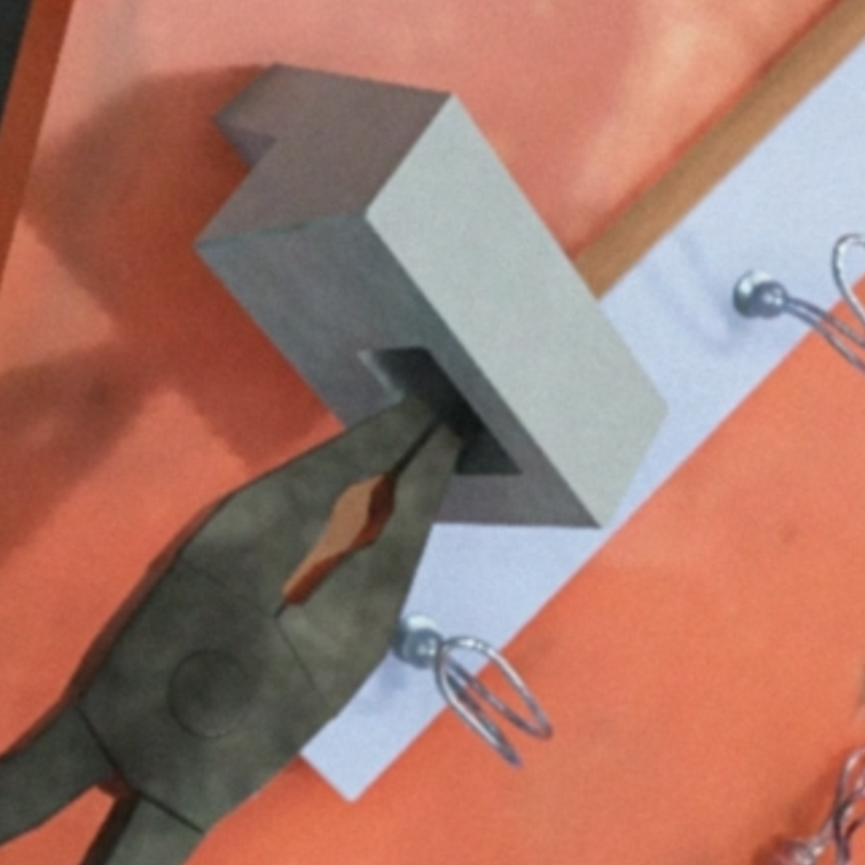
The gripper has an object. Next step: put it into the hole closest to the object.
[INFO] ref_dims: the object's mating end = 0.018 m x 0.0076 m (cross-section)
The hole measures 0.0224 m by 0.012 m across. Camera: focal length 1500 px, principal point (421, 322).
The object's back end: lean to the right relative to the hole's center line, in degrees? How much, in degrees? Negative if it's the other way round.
-8
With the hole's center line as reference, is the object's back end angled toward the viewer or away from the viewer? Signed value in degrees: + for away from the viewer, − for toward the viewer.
-1
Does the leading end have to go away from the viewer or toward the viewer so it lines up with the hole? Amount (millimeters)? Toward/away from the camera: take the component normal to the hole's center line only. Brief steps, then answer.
Leading end at (432, 420), hole at (440, 413)
Gap along the axis ≈ 1.5 mm
Pushed straight in, it lands at (438, 411)
Its miss has a component of 0.6 px toward the viewer
Scale that way ≈ 4.11 px/mm
Offset = 0.6 / 4.11 = 0.1 mm
Answer: 0.1 mm away
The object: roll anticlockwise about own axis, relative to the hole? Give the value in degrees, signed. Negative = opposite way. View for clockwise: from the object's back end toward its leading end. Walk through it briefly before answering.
Across its leading end, its midline runs from (407, 393) to (457, 447)
Matched to the hole, that would run from (414, 392) to (450, 449)
So it's rolled about 19° anticlockwise
Answer: 19
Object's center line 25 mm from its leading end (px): (303, 568)
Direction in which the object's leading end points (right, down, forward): [0.57, -0.62, 0.54]
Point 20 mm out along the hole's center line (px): (358, 544)
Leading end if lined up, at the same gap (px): (434, 423)
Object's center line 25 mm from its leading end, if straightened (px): (326, 587)
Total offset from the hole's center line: 0.4 mm
